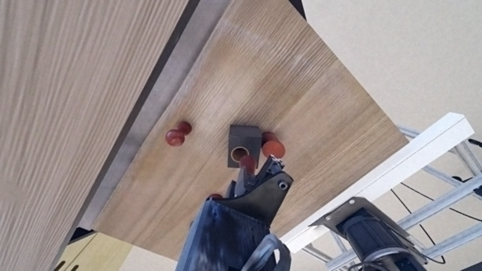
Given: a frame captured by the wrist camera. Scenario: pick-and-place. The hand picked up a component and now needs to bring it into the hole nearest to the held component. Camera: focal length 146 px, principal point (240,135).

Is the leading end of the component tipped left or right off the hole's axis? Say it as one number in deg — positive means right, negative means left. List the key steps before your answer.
Leading end at (247,163)
20 mm back along its center line: (247,169)
If it were straight, that would be at (248,172)
The difference has a component of 0.8 px left
At about 0.77 px/mm, that's 0.8 / 0.77 = 1.0 mm
Its rear end leans asin(1.0 / 20) = 3° that way, so its leading end points right
=> 3

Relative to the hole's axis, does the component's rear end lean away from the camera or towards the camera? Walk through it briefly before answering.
If it were straight, the component would be seen about 34° from end-on
It's seen about 24° from end-on
Its rear end leans 34 - 24 = 10° towards the camera, so its leading end points away from the camera
=> Towards

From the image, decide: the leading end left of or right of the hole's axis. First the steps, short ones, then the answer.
Leading end at (247,163), hole at (240,154)
Gap along the axis ≈ 28.6 mm
Pushed straight in, it lands at (246,153)
Its miss has a component of 6.8 px right
Scale that way ≈ 0.62 px/mm
Offset = 6.8 / 0.62 = 11.0 mm
=> Right
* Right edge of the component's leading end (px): (256,162)
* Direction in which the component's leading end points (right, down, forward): [0.04, -0.23, 0.97]
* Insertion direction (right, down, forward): [-0.02, -0.39, 0.92]
